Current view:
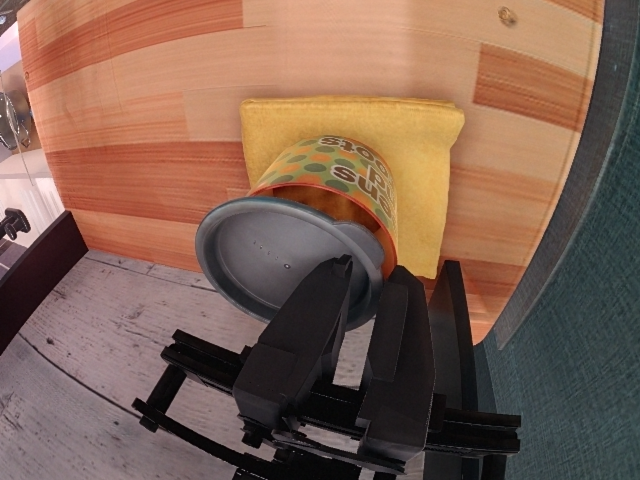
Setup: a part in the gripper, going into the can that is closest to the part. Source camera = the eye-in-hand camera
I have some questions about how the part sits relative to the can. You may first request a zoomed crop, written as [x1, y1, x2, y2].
[140, 50, 490, 400]
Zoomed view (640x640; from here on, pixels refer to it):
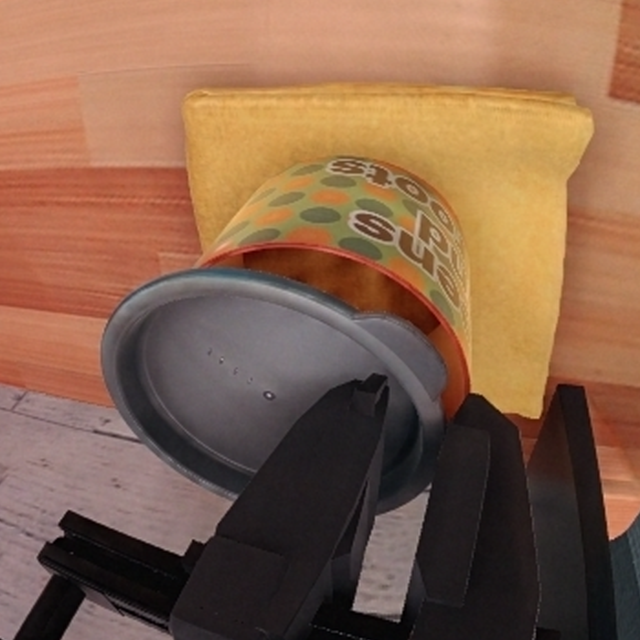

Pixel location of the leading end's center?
(272, 399)

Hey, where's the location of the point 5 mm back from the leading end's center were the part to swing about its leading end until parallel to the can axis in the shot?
(264, 417)

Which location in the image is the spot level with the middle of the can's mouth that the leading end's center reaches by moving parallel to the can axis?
(280, 379)

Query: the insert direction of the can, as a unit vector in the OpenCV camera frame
[0.20, -0.60, 0.78]

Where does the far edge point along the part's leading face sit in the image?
(248, 469)

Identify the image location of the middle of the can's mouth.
(306, 389)

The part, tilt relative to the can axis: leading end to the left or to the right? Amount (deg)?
0°

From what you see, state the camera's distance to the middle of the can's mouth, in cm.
10.8 cm

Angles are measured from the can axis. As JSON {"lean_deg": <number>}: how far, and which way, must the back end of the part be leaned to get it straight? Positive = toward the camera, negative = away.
{"lean_deg": 6}
